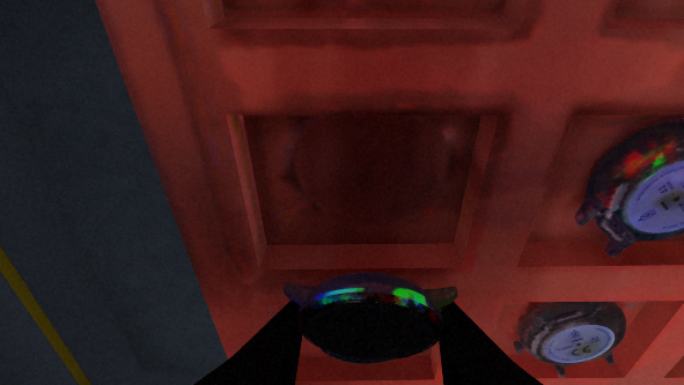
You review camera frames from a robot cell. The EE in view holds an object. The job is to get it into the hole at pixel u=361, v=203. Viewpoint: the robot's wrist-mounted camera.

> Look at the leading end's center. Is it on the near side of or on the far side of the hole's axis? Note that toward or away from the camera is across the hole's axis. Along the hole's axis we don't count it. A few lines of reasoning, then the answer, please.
Leading end at [370, 300], hole at [361, 203]
Gap along the axis ≈ 10.8 mm
Pushed straight in, it lands at [370, 273]
Its miss has a component of 69.8 px to the far side
Scale that way ≈ 2.32 px/mm
Offset = 69.8 / 2.32 = 30.1 mm
=> far side

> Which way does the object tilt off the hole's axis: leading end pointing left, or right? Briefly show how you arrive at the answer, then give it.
Leading end at [370, 300]
10 mm back along its center line: [369, 331]
If it were straight, that would be at [371, 329]
The difference has a component of 2.3 px left
At about 3.43 px/mm, that's 2.3 / 3.43 = 0.7 mm
Its rear end leans asin(0.7 / 10) = 4° that way, so its leading end points right
=> right

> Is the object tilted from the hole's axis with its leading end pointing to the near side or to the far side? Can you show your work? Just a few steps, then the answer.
If it were straight, the object would be seen about 53° from end-on
It's seen about 62° from end-on
Its rear end leans 62 - 53 = 9° to the far side, so its leading end points to the near side
=> near side
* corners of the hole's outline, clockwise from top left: [223, 113], [499, 114], [462, 268], [258, 269]
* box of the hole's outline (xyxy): [223, 113, 499, 269]
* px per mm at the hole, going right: 3.4
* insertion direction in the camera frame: [-0.01, -0.56, 0.83]
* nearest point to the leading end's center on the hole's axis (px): [361, 228]
